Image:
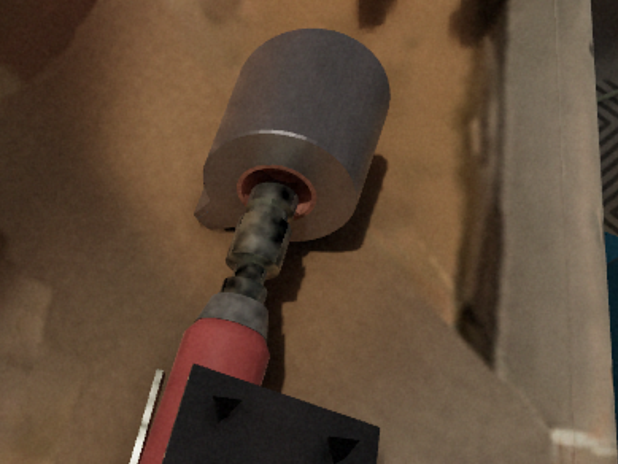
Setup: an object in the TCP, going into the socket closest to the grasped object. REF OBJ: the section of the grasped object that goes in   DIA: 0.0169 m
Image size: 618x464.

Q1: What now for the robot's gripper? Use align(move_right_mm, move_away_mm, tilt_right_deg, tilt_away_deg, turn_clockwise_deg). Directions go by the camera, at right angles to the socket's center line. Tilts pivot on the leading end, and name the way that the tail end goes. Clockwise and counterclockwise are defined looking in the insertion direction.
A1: align(0.1, 2.4, -2, -4, 0)

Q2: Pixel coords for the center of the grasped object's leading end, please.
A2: (275, 195)

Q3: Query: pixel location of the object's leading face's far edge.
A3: (270, 208)

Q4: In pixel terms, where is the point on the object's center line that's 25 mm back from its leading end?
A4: (250, 269)

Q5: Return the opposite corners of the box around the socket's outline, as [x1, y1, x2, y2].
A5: [241, 168, 311, 218]

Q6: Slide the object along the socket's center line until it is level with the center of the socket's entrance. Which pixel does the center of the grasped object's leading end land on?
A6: (277, 190)
